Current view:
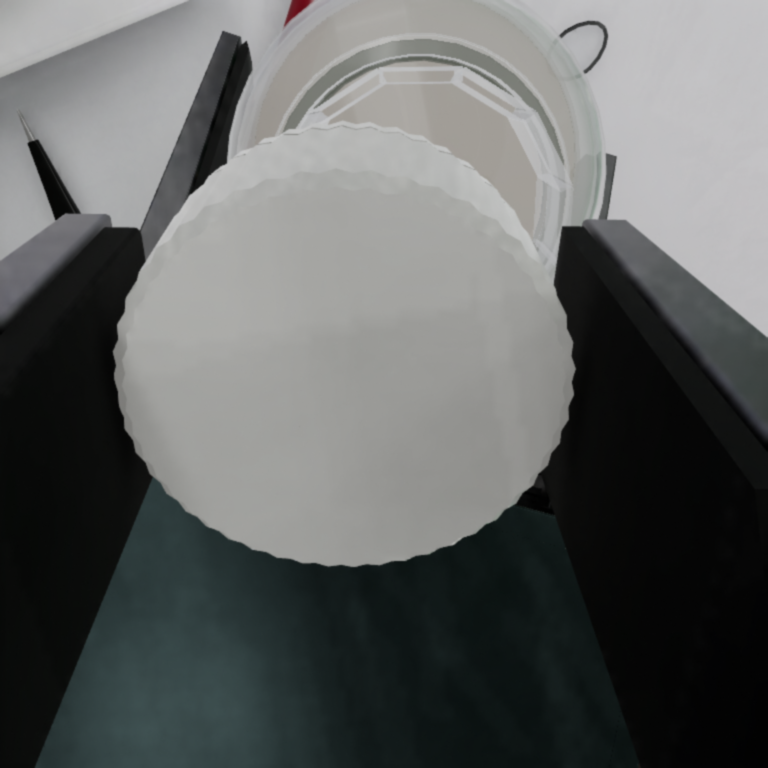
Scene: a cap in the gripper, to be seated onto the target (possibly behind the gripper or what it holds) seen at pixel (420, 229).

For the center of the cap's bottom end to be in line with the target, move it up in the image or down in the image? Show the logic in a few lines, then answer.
Leading end at (350,311), target at (420,229)
Gap along the axis ≈ 6.0 mm
Pushed straight on, it lands at (354,296)
Its miss has a component of 67.3 px down in the image
Scale that way ≈ 9.0 px/mm
Offset = 67.3 / 9.0 = 7.5 mm
Answer: Up
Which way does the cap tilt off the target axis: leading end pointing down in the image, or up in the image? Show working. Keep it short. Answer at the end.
Leading end at (350,311)
10 mm back along its center line: (348,356)
If it were straight, that would be at (342,341)
The difference has a component of 15.9 px down in the image
At about 10.28 px/mm, that's 15.9 / 10.28 = 1.5 mm
Its rear end leans asin(1.5 / 10) = 9° that way, so its leading end points up in the image
Answer: Up
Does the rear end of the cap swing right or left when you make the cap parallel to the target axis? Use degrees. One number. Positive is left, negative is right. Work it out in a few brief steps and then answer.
Leading end at (350,311)
10 mm back along its center line: (348,356)
If it were straight, that would be at (342,341)
The difference has a component of 5.0 px right
At about 10.84 px/mm, that's 5.0 / 10.84 = 0.5 mm
Its rear end leans asin(0.5 / 10) = 3° that way, so its leading end points left
Answer: 3
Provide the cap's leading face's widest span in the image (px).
371
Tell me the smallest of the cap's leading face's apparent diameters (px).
338
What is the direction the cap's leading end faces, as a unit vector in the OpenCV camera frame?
[-0.02, -0.51, 0.86]
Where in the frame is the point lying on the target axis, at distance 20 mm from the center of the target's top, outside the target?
(425,270)
